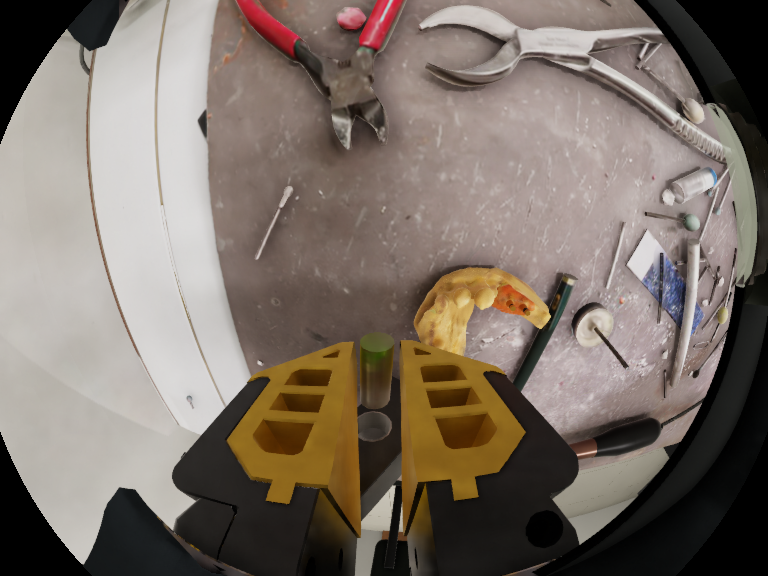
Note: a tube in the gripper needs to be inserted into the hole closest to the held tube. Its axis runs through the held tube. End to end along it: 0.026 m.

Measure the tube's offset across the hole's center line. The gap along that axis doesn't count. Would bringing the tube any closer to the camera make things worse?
Yes

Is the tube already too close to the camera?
Yes

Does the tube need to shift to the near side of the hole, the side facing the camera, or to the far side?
far

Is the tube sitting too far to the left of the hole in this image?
No

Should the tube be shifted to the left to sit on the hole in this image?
Yes

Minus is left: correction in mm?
-0.7 mm
